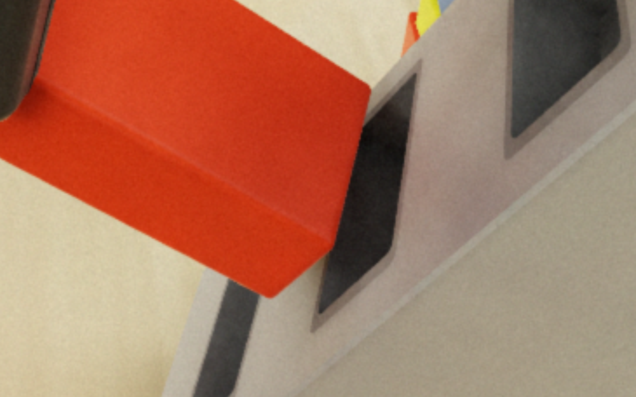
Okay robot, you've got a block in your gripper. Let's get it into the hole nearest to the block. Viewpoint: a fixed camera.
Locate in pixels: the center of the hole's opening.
(370, 185)
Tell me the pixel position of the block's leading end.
(326, 187)
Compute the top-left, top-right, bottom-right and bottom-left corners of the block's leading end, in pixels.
(319, 139), (375, 85), (335, 250), (271, 304)
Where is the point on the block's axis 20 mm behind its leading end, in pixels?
(196, 112)
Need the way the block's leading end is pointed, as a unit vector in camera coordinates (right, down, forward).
[0.78, 0.54, 0.32]
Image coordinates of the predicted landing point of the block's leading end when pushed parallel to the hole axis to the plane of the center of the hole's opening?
(353, 201)
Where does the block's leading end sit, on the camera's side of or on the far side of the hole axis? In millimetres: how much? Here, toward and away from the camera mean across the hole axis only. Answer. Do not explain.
3 mm to the far side
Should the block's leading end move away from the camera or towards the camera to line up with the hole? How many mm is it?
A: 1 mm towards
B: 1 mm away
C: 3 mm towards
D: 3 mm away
C
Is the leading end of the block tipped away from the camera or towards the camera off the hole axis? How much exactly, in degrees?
1° away
